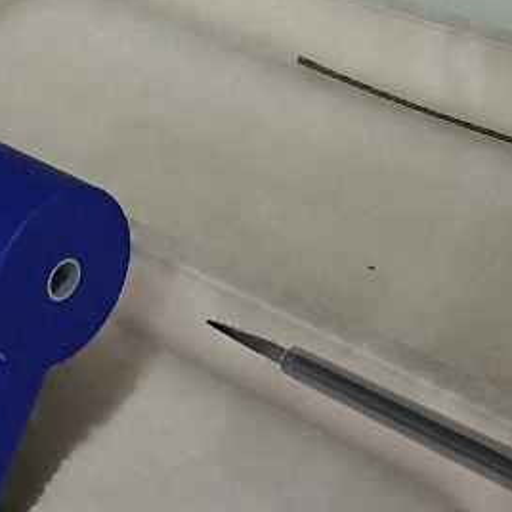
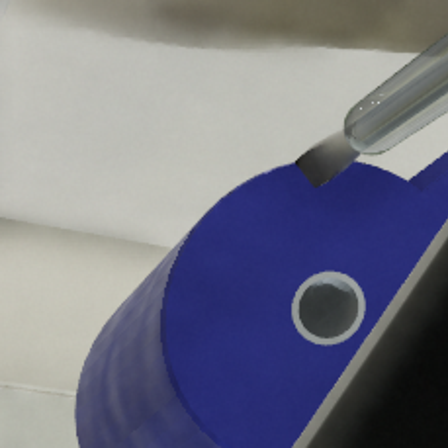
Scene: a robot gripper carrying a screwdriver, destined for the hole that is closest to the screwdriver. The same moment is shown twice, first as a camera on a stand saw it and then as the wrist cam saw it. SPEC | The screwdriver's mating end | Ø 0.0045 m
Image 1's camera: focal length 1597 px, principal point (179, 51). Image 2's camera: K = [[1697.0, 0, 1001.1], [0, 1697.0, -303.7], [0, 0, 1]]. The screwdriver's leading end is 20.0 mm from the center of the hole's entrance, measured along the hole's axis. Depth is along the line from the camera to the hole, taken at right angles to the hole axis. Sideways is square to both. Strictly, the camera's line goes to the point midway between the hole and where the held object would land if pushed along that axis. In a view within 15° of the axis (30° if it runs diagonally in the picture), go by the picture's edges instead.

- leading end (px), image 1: (213, 321)
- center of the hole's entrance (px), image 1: (64, 279)
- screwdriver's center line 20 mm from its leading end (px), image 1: (321, 375)
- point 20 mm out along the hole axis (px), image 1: (165, 333)
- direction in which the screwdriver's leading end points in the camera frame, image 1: [-0.70, -0.24, 0.68]
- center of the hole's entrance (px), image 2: (328, 307)
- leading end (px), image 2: (307, 173)
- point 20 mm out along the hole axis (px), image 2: (405, 245)
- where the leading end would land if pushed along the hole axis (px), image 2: (237, 242)
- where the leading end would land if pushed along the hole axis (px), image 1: (112, 270)
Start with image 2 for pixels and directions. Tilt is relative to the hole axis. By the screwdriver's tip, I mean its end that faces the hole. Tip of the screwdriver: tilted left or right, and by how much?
Left by 2°
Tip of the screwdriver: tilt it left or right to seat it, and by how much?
Right by 2°
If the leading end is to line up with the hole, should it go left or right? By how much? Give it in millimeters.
9 mm right
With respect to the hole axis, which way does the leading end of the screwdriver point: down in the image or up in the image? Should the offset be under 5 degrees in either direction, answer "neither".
neither
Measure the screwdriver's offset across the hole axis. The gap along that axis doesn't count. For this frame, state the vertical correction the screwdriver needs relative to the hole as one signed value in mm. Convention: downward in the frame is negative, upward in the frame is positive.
-4 mm
